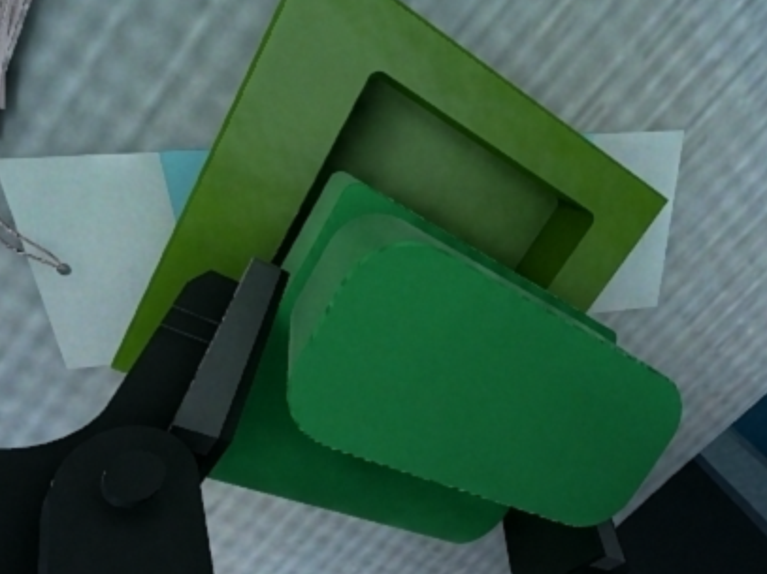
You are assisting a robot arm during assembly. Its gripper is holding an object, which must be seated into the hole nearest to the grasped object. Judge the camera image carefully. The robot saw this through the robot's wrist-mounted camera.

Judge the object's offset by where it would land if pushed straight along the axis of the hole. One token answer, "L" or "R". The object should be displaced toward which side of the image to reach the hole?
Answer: R
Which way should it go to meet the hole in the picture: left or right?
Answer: Right
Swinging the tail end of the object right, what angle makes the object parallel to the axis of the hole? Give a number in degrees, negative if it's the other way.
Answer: -8
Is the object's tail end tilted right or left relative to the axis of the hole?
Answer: right
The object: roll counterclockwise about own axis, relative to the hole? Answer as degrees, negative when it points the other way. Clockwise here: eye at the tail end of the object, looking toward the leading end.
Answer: -1
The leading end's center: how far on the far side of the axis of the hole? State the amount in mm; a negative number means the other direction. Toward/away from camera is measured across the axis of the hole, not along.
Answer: 17
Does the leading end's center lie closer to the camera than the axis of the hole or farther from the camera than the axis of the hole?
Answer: farther
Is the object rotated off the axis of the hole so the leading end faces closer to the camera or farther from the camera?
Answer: farther
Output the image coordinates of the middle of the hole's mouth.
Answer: [425, 263]
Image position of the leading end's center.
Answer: [388, 345]
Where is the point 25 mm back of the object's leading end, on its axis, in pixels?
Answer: [411, 396]
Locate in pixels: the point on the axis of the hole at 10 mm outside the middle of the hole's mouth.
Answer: [431, 277]
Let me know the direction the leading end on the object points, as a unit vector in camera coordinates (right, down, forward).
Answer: [-0.29, -0.27, 0.92]
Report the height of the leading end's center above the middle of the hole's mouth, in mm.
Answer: 6
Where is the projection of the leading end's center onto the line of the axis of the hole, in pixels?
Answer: [429, 271]
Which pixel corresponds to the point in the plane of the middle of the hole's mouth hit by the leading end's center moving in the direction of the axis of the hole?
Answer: [387, 334]
